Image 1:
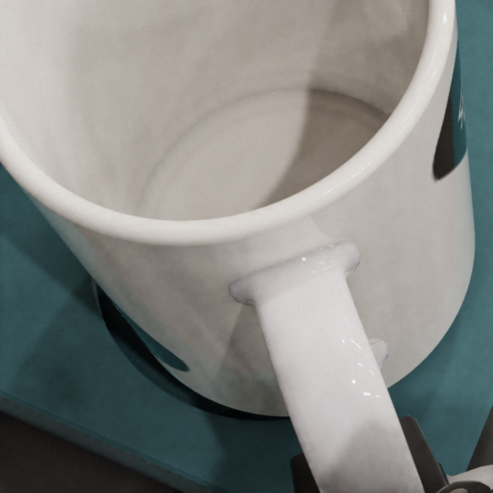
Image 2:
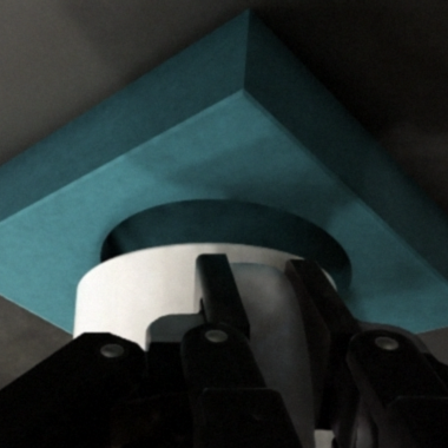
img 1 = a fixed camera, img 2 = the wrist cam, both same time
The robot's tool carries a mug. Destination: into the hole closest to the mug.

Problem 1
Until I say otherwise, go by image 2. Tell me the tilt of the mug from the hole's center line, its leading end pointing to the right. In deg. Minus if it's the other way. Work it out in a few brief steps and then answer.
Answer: Leading end at (203, 294)
10 mm back along its center line: (204, 323)
If it were straight, that would be at (201, 321)
The difference has a component of 3.2 px to the right
At about 3.1 px/mm, that's 3.2 / 3.1 = 1.0 mm
Its rear end leans asin(1.0 / 10) = 6° that way, so its leading end points to the left
So: -6
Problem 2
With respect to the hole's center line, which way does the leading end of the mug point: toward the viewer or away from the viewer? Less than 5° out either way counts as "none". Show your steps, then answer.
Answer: If it were straight, the mug would be seen about 60° from end-on
It's seen about 69° from end-on
Its rear end leans 69 - 60 = 9° away from the viewer, so its leading end points toward the viewer
So: Toward
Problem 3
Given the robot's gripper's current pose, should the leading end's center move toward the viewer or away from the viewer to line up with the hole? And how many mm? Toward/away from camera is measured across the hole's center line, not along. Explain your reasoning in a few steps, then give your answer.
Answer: Image 2: leading end at (203, 294), hole at (222, 274)
Image 1: leading end at (295, 246), hole at (263, 247)
Let g be the gap along the axis, d the offset away from image 2's camera, and s the offset to the right in image 2
s ≈ -5.5 mm
In image 2 it looks 7.4 mm out along the axis: 0.85 g + 0.52 d + 0.01 s = 7.4
In image 1 it looks -0.1 mm out along the axis: 0.31 g + 0.89 d - 0.34 s = -0.1
Solving: g = 12.9 mm, d = -6.7 mm
So: 6.7 mm away
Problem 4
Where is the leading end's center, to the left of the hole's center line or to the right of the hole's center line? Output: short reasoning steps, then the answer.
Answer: Leading end at (203, 294), hole at (222, 274)
Gap along the axis ≈ 12.7 mm
Pushed straight in, it lands at (206, 262)
Its miss has a component of 16.2 px to the left
Scale that way ≈ 2.93 px/mm
Offset = 16.2 / 2.93 = 5.5 mm
So: Left
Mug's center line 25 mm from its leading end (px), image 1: (277, 202)
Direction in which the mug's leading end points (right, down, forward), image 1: [0.19, 0.39, 0.90]
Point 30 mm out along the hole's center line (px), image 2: (215, 352)
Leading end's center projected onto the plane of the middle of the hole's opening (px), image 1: (295, 262)
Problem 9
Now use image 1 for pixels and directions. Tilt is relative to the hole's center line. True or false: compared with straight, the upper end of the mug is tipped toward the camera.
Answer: False
